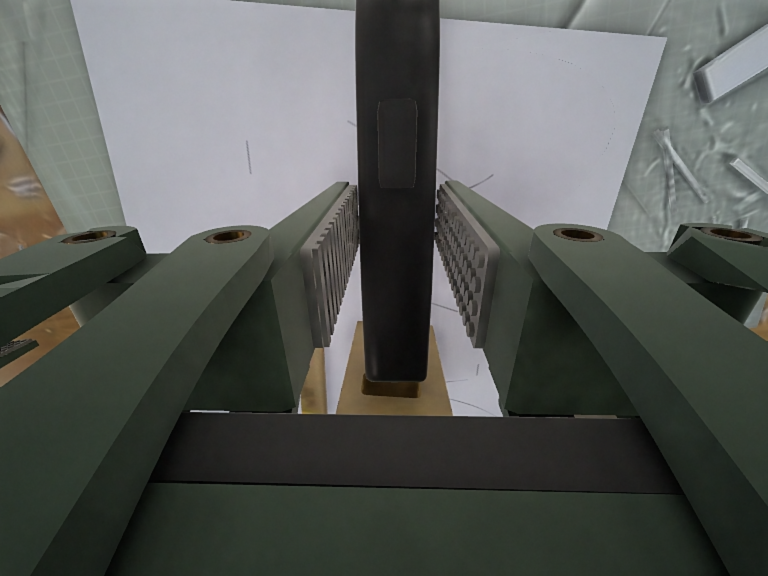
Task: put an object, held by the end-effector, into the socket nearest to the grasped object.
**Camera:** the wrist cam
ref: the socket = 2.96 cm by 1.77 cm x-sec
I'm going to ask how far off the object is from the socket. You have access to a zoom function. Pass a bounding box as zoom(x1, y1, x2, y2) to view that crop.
zoom(230, 140, 520, 430)
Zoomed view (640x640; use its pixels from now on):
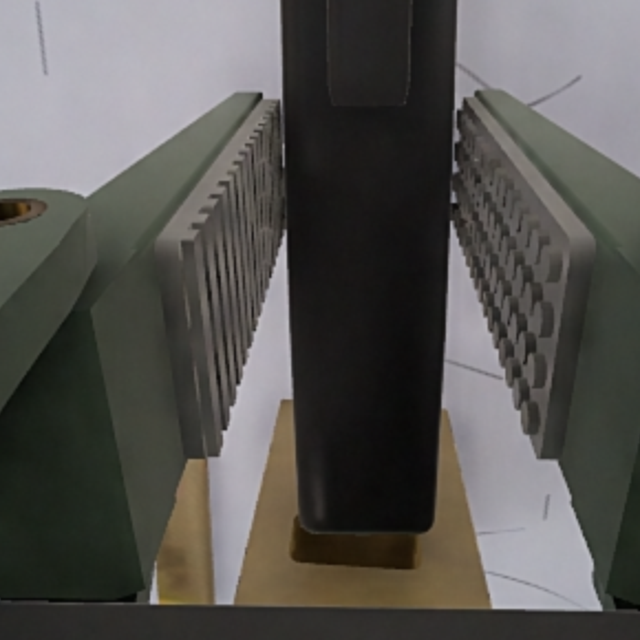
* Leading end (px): [366, 510]
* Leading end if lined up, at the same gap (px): [358, 505]
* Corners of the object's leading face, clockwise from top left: [305, 485], [427, 485], [434, 537], [299, 536]
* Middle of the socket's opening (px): [355, 539]

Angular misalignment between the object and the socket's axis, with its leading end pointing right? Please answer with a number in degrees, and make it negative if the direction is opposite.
3.5

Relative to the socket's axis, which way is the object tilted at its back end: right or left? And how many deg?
Left, 3.5 deg

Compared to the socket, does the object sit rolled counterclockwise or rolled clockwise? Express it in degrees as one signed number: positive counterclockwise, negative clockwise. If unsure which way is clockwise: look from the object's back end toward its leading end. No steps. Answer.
0.5

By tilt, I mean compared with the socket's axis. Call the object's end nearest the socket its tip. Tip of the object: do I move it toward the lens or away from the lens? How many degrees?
Toward the lens, 4.9°

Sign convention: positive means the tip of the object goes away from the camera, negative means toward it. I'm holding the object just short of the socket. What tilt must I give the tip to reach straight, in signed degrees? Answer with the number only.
-4.9
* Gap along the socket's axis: 9.5 mm
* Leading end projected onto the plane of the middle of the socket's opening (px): [363, 544]
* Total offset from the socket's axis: 2.4 mm
